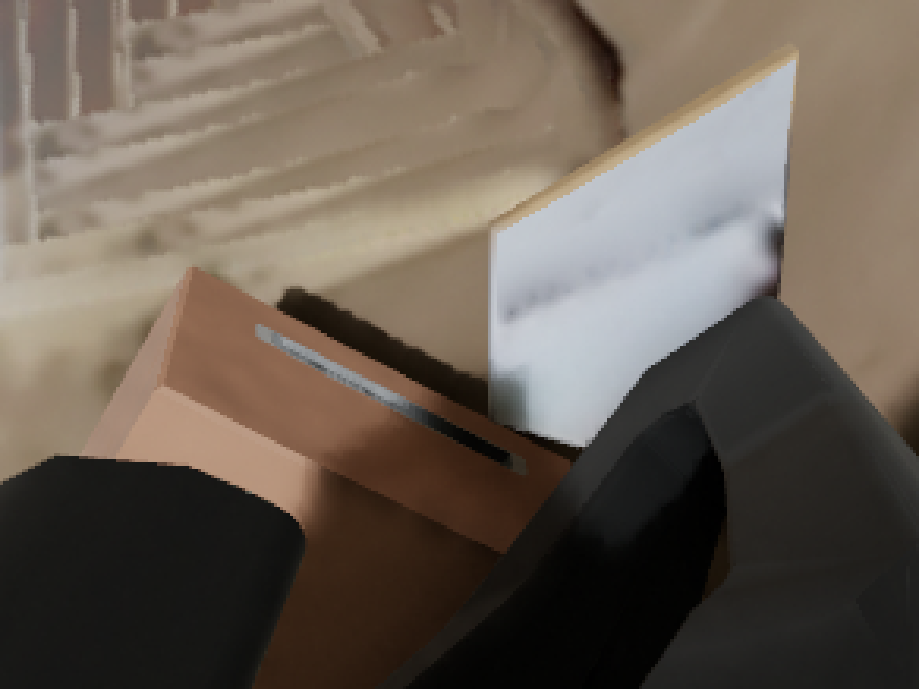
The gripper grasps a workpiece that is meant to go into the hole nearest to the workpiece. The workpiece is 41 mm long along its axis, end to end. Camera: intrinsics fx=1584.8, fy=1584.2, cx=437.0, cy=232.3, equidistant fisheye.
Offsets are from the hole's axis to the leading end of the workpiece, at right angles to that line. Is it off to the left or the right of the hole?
right

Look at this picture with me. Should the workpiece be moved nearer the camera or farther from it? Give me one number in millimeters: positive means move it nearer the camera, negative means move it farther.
-5 mm

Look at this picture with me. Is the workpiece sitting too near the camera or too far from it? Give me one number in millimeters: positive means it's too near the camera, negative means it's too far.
+5 mm

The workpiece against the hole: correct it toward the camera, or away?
away
